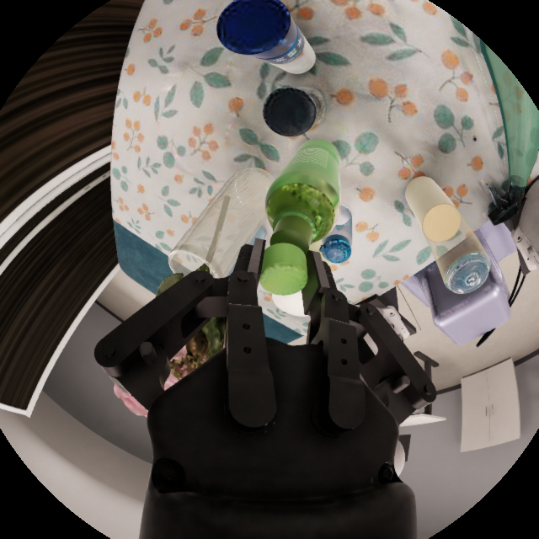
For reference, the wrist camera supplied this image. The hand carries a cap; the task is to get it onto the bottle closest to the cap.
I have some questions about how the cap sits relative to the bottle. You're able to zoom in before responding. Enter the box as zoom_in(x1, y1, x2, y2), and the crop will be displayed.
zoom_in(230, 220, 330, 320)
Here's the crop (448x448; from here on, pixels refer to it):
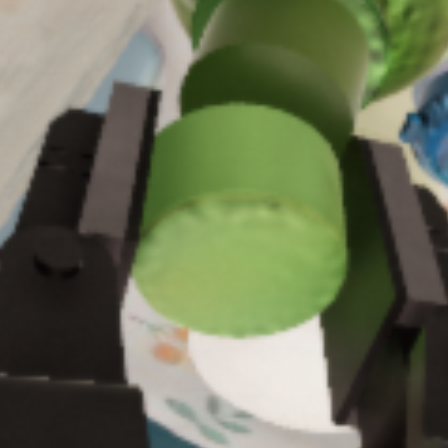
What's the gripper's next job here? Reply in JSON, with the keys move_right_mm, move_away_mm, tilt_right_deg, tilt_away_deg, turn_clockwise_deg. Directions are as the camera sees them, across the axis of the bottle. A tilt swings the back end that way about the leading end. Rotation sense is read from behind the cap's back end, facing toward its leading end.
{"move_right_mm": 0.4, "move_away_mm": -6.2, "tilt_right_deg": -13, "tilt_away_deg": 4, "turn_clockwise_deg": 0}
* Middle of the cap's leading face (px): (238, 182)
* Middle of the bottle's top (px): (264, 117)
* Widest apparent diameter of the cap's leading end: 203 px
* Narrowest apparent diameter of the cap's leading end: 148 px
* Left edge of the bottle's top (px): (178, 87)
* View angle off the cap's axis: 44°
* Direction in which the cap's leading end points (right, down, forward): [0.04, -0.72, 0.69]
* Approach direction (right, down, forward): [0.28, -0.70, 0.66]
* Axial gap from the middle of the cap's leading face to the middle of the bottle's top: 8.1 mm
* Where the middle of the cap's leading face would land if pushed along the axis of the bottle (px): (251, 145)
